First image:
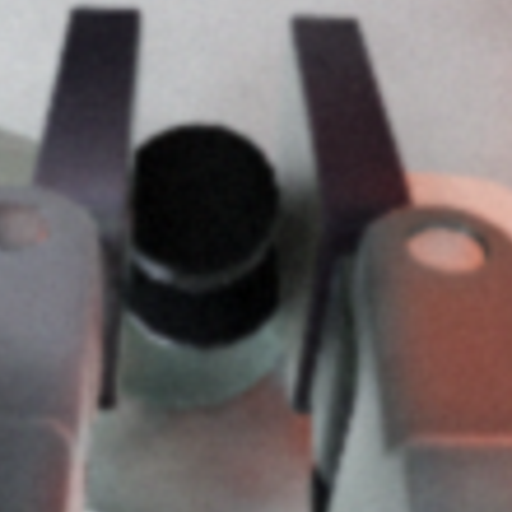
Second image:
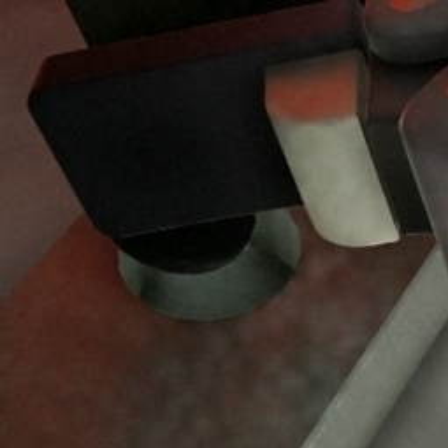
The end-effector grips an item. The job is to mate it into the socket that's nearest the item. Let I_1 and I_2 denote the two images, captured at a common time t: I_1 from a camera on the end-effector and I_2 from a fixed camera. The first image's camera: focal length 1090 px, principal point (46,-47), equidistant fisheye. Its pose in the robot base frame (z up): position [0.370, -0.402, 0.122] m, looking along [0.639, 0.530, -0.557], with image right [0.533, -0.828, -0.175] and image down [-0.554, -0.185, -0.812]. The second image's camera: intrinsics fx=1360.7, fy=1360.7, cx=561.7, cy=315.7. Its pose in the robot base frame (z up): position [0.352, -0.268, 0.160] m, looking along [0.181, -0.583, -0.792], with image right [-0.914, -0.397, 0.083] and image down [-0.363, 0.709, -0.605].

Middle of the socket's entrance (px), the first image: (187,320)
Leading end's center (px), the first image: (202,270)
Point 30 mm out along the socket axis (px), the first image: (159,135)
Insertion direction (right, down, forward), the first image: [0.18, 0.81, 0.56]
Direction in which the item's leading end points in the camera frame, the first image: [0.15, 0.59, 0.79]
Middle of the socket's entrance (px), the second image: (210,249)
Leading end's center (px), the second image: (175,218)
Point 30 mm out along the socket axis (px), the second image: (178,80)
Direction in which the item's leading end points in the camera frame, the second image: [-0.39, 0.61, 0.69]
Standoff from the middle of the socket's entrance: 3.8 mm
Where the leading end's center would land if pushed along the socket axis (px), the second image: (179,237)
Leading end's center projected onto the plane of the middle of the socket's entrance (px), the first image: (205,290)
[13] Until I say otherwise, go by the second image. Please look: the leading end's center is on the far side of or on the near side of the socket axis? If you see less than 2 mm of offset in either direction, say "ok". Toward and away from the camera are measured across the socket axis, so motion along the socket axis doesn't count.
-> Far side
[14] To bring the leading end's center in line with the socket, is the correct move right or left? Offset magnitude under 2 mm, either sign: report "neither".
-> Right
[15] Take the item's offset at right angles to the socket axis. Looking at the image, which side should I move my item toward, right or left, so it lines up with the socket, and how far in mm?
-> Right, 3.6 mm
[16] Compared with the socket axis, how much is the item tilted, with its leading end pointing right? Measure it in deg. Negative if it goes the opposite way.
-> -19
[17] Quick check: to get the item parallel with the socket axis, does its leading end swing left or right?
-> Right
